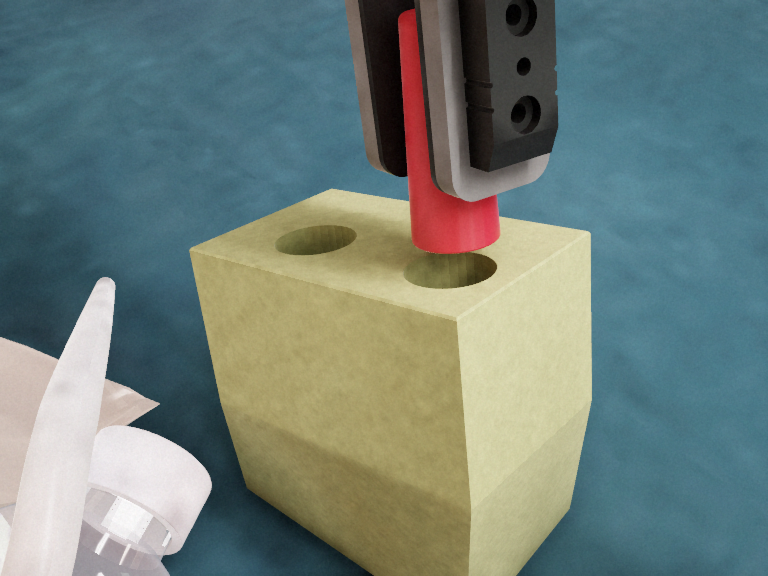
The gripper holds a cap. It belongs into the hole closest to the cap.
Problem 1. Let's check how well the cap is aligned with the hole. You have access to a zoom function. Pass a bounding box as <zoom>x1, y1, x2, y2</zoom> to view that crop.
<zoom>330, 140, 550, 360</zoom>
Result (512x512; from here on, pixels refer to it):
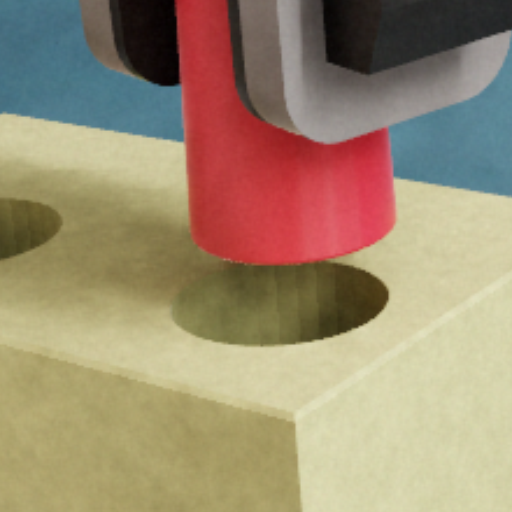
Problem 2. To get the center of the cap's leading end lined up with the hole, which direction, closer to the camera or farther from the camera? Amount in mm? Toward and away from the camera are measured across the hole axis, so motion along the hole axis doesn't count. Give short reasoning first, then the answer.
Leading end at (293, 226), hole at (279, 301)
Gap along the axis ≈ 5.2 mm
Pushed straight in, it lands at (297, 283)
Its miss has a component of 16.3 px farther from the camera
Scale that way ≈ 4.49 px/mm
Offset = 16.3 / 4.49 = 3.6 mm
Answer: Closer, 3.6 mm
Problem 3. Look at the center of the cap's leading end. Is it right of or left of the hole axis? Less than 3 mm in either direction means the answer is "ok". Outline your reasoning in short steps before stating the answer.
Leading end at (293, 226), hole at (279, 301)
Gap along the axis ≈ 5.2 mm
Pushed straight in, it lands at (297, 283)
Its miss has a component of 20.0 px right
Scale that way ≈ 11.75 px/mm
Offset = 20.0 / 11.75 = 1.7 mm
Answer: ok
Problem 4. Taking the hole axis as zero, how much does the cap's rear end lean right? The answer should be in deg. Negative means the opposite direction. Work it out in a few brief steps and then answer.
Leading end at (293, 226)
10 mm back along its center line: (284, 114)
If it were straight, that would be at (285, 114)
The difference has a component of 0.9 px left
At about 12.07 px/mm, that's 0.9 / 12.07 = 0.1 mm
Its rear end leans asin(0.1 / 10) = 1° that way, so its leading end points right
Answer: -1
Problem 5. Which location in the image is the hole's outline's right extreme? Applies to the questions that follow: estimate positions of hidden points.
(389, 292)
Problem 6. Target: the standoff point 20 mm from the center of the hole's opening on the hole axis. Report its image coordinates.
(261, 73)
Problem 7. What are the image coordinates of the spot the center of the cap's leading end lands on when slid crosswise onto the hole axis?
(274, 243)
